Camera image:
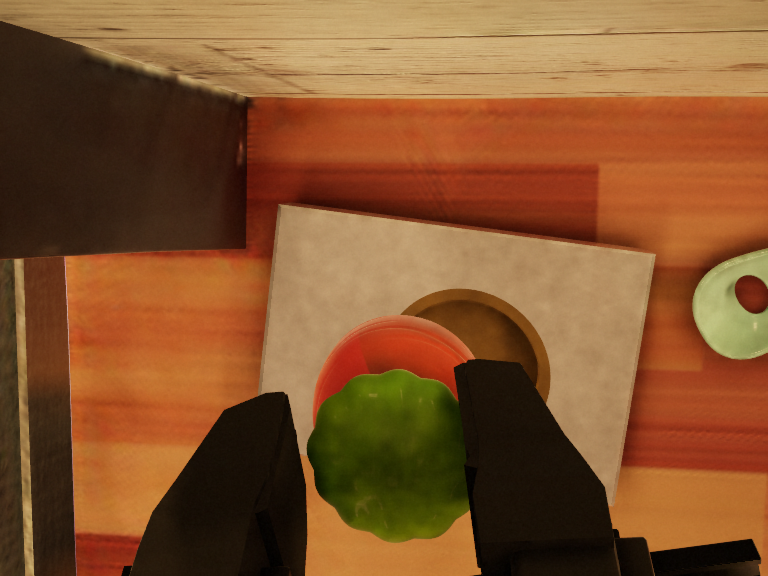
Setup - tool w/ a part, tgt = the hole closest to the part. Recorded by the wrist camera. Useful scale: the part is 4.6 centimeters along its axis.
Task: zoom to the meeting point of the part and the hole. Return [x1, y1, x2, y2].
[200, 126, 650, 576]
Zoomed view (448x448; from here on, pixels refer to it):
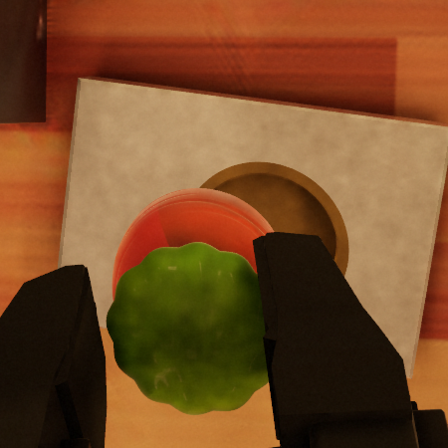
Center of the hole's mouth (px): (260, 248)
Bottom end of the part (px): (199, 272)
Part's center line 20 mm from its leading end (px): (196, 296)
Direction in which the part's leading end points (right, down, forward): [0.05, -0.11, 0.99]
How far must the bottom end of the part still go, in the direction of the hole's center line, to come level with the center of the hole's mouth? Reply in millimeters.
Hard to tell from nearly end-on: probably 47 to 74 mm. A side view would settle it.
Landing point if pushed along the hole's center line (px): (222, 223)
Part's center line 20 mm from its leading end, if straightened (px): (188, 297)
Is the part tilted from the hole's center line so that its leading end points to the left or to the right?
Left
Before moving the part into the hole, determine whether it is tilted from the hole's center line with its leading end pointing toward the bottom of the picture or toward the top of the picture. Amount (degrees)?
1 degree down
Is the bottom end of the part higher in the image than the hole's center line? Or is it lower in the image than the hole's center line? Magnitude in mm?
7 mm higher
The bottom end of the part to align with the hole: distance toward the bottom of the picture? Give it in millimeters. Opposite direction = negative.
7
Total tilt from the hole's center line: 5 degrees
